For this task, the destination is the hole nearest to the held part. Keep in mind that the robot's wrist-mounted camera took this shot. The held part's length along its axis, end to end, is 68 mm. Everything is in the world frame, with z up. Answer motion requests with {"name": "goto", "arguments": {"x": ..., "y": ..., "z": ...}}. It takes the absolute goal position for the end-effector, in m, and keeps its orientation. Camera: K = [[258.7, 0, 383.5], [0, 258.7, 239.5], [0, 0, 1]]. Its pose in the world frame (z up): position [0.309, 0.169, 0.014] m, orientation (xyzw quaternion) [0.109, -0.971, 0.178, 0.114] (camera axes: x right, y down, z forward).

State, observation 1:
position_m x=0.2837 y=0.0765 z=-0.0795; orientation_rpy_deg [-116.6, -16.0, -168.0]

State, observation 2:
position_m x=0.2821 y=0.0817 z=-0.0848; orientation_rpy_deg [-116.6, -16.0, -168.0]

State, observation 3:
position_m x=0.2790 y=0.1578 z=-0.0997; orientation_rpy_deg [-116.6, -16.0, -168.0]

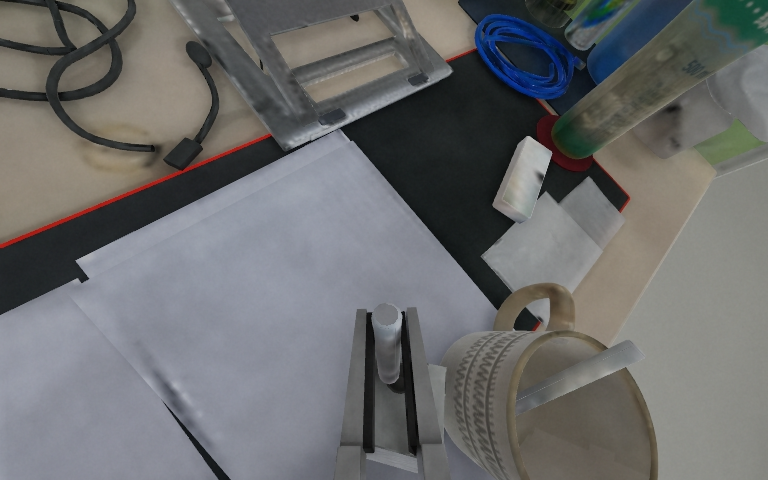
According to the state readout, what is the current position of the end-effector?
x=0.2790 y=0.1578 z=-0.0997
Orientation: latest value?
[-116.6, -16.0, -168.0]
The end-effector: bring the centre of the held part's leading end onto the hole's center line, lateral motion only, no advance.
{"name": "goto", "arguments": {"x": 0.2732, "y": 0.1581, "z": -0.0972}}
